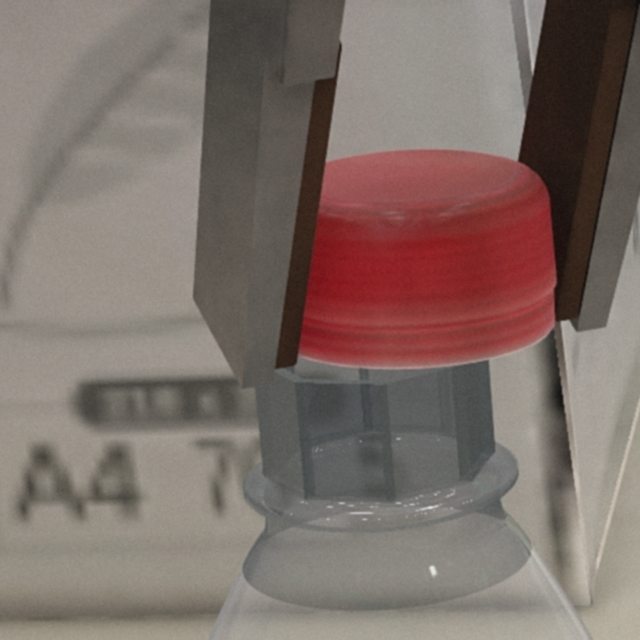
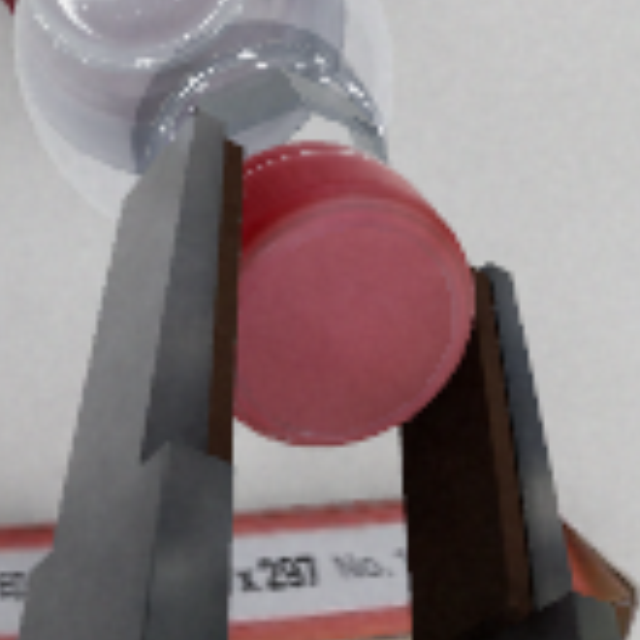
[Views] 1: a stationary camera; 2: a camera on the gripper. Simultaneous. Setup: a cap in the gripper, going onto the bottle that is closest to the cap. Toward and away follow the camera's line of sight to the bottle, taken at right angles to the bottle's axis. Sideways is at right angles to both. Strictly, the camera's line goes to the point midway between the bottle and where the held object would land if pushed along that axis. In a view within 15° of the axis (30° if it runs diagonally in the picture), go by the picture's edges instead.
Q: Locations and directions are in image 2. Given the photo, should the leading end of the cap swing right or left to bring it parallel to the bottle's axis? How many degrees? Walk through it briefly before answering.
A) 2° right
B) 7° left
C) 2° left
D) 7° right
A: Leading end at (301, 266)
10 mm back along its center line: (324, 301)
If it were straight, that would be at (320, 302)
The difference has a component of 3.8 px right
At about 8.94 px/mm, that's 3.8 / 8.94 = 0.4 mm
Its tail end leans asin(0.4 / 10) = 2° that way, so its leading end points left
Final answer: A

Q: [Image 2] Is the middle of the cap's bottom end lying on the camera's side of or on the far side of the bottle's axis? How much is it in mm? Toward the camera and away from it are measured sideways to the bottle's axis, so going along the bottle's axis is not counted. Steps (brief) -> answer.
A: Image 2: leading end at (301, 266), bottle at (294, 206)
Image 1: leading end at (416, 331), bottle at (370, 348)
Let g be the gap along the axis, d the offset away from image 2's camera, and s the offset to the right in image 2
s ≈ -2.9 mm
In image 2 it looks 6.6 mm out along the axis: 0.41 g + 0.91 d + 0.02 s = 6.6
In image 1 it looks 1.6 mm out along the axis: 0.95 g - 0.05 d + 0.31 s = 1.6
Solving: g = 2.9 mm, d = 6.0 mm
Final answer: 6.0 mm to the far side
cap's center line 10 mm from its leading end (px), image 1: (411, 246)
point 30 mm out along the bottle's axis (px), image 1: (349, 96)
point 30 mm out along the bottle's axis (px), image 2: (360, 315)
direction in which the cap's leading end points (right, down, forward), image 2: [-0.24, -0.40, 0.89]
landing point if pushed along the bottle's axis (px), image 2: (295, 257)
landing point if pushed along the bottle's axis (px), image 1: (418, 355)

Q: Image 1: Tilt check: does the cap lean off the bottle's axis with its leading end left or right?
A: left

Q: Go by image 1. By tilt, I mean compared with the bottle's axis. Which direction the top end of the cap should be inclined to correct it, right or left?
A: It should be inclined to the left.
